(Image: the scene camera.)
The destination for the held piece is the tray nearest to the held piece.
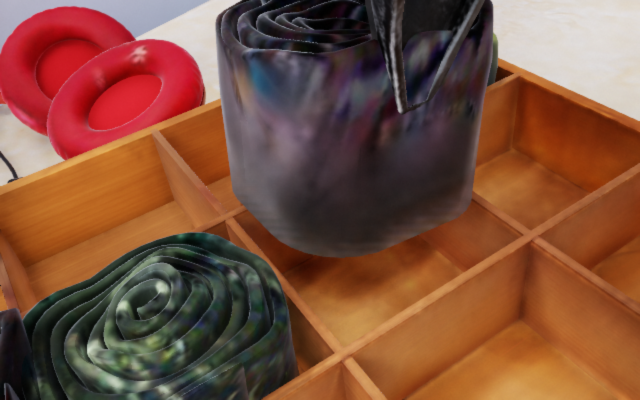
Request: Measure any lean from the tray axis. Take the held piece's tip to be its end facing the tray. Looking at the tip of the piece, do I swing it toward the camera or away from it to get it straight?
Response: Away
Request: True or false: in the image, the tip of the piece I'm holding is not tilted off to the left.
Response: False
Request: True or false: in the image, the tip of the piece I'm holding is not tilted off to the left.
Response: False
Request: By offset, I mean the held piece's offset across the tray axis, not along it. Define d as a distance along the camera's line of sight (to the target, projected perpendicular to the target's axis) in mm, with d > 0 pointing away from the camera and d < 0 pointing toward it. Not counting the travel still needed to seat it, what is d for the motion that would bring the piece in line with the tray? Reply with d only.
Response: -12.4
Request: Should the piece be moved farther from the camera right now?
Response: No
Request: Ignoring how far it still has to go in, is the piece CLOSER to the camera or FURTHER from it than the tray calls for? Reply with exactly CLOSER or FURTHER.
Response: FURTHER
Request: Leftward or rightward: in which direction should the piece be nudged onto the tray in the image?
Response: Rightward
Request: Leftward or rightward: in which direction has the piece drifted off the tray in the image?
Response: Leftward
